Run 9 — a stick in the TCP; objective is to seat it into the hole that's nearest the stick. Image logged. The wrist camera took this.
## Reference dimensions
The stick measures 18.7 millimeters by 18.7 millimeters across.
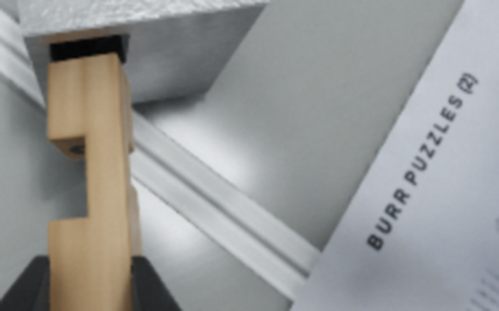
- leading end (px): (90, 72)
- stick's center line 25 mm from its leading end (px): (93, 160)
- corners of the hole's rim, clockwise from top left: (46, 44), (130, 32), (125, 64), (53, 74)
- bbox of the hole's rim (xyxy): [46, 32, 130, 74]
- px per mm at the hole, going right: 3.8
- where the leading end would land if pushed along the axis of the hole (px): (88, 62)
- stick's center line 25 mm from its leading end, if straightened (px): (104, 162)
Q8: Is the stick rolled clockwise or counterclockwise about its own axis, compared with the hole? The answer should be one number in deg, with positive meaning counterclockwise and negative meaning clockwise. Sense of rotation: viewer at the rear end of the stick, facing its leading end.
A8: 13
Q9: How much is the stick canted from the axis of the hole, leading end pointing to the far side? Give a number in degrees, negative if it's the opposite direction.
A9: 7
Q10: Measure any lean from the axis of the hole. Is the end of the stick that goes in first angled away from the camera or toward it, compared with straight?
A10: away
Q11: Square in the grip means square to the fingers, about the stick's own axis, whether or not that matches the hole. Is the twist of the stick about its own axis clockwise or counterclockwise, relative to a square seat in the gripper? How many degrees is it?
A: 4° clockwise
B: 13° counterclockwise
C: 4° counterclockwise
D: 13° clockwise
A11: B
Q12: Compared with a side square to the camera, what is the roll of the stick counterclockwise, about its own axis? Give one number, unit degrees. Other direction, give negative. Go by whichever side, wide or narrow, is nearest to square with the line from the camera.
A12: 13
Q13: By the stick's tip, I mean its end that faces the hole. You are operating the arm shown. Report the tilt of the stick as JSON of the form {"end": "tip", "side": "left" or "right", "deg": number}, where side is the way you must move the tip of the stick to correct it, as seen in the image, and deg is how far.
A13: {"end": "tip", "side": "left", "deg": 6}
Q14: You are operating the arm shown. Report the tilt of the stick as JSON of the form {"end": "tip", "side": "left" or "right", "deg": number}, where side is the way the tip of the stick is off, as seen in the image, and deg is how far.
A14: {"end": "tip", "side": "right", "deg": 6}
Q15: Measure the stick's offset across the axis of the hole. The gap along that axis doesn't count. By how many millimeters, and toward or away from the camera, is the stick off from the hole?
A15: 5.2 mm away from the camera.
